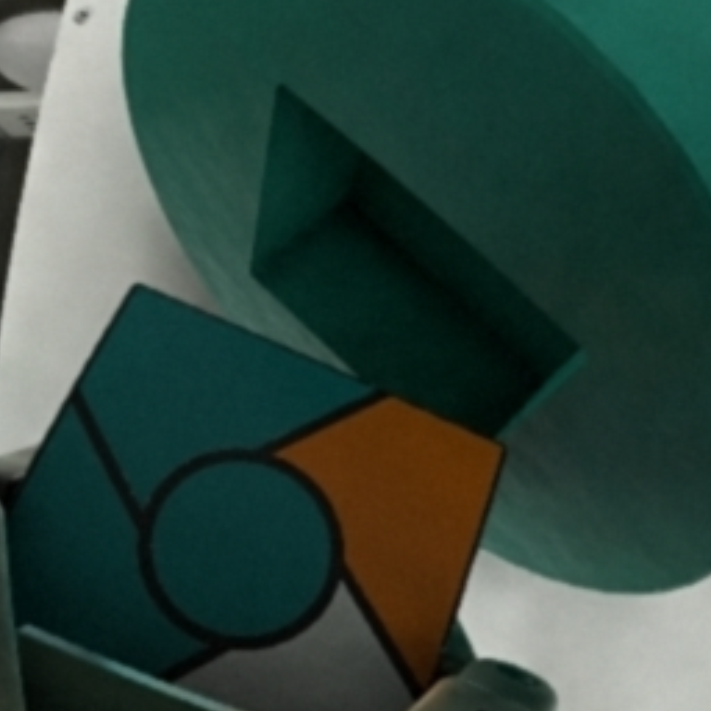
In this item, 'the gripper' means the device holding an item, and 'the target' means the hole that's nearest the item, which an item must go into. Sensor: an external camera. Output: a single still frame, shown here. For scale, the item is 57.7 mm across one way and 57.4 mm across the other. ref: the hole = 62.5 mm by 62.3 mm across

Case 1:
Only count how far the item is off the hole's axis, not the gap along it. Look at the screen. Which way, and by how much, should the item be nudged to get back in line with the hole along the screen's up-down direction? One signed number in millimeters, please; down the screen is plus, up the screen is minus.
-5.9 mm
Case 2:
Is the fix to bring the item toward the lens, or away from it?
Toward the lens, 3.2 mm.
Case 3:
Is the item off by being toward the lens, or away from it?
Away from the lens, 3.2 mm.
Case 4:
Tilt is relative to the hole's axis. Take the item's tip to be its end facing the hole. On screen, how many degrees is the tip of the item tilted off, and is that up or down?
21°, up
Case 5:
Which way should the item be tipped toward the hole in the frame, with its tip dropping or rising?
dropping
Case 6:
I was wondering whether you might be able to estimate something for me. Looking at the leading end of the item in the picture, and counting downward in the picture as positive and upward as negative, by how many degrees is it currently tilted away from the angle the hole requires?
-21°
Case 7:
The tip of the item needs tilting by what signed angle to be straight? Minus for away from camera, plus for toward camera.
+9°
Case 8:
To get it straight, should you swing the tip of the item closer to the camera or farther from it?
closer
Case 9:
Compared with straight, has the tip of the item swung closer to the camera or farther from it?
farther
